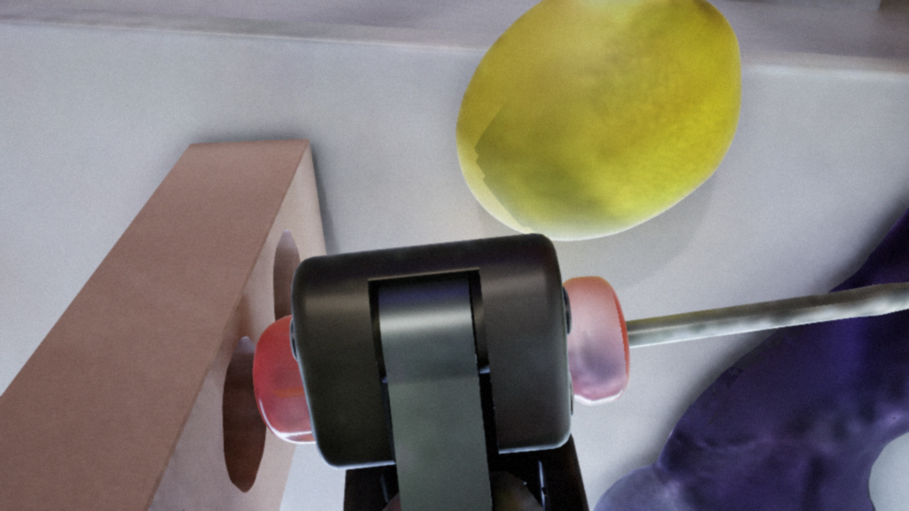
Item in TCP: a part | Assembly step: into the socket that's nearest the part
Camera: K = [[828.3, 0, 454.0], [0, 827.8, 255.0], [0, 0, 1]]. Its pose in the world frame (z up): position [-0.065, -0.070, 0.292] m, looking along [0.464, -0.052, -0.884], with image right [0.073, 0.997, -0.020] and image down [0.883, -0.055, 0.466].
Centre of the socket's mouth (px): [246, 413]
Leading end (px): [259, 383]
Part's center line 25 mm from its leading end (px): [369, 369]
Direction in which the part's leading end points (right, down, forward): [-0.99, 0.14, 0.03]
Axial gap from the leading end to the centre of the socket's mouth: 2.6 mm
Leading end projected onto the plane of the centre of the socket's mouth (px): [248, 384]

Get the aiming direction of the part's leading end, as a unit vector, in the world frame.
[0.06, -1.00, 0.06]

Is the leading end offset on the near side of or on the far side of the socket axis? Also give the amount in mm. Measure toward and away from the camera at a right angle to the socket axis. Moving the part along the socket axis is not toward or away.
1.2 mm to the far side

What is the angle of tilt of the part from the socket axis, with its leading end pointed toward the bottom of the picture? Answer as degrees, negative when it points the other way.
6.0

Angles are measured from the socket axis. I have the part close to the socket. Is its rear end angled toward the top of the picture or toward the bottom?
Top

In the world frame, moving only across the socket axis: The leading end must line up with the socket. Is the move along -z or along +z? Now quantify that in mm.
4.9 mm +z
